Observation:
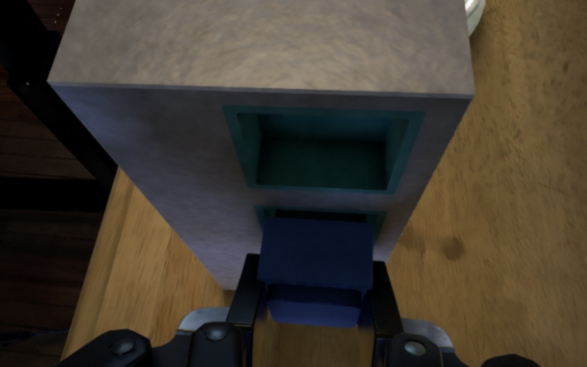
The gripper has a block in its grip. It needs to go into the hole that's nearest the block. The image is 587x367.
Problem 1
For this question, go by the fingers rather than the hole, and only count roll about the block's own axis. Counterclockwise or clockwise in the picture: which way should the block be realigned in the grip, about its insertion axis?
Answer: clockwise
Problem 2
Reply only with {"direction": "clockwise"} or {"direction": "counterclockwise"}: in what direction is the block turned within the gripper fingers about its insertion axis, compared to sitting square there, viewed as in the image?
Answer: {"direction": "counterclockwise"}
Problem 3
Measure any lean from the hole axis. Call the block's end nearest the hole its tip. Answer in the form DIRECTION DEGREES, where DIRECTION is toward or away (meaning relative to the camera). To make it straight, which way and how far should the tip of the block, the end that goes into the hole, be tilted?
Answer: toward 5
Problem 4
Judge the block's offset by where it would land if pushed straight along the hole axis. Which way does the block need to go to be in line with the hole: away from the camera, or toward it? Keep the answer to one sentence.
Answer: It needs to go toward the camera.
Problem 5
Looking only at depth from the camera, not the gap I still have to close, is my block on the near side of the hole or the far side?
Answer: It's on the far side.
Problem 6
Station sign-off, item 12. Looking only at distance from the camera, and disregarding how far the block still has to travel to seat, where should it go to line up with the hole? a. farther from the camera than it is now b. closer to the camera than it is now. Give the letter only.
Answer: b
